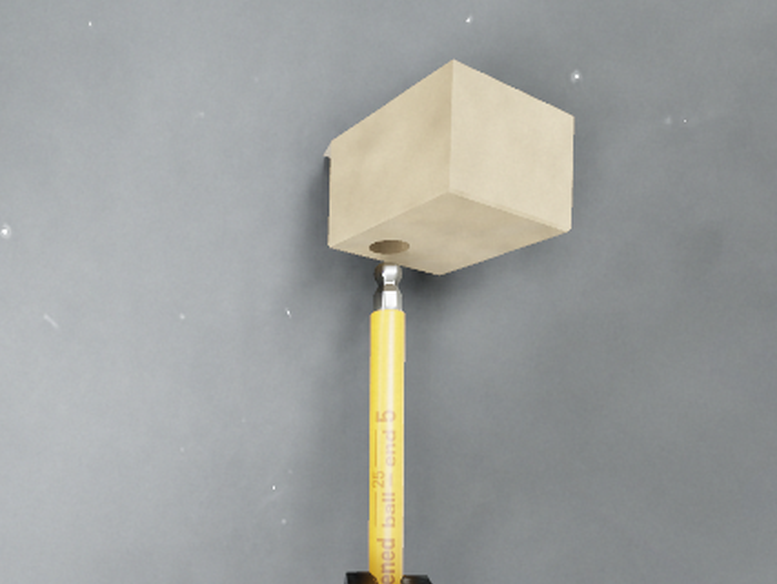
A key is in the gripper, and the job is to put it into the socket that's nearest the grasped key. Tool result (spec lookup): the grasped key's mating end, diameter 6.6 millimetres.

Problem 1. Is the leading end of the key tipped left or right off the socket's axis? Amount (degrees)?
1.0° left
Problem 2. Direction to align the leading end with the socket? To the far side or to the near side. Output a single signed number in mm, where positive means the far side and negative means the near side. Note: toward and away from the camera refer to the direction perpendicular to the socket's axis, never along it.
-4.8
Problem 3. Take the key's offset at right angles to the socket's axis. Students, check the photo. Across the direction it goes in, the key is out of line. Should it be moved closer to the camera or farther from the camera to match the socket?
Closer
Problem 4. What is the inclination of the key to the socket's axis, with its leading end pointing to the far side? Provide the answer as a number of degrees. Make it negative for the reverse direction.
+0.7
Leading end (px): [388, 264]
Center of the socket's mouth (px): [389, 247]
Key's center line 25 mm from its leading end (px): [387, 371]
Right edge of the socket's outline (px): [410, 246]
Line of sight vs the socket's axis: 70.7°
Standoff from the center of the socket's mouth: 2.4 mm
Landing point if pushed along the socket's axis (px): [388, 254]
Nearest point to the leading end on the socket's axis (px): [388, 257]
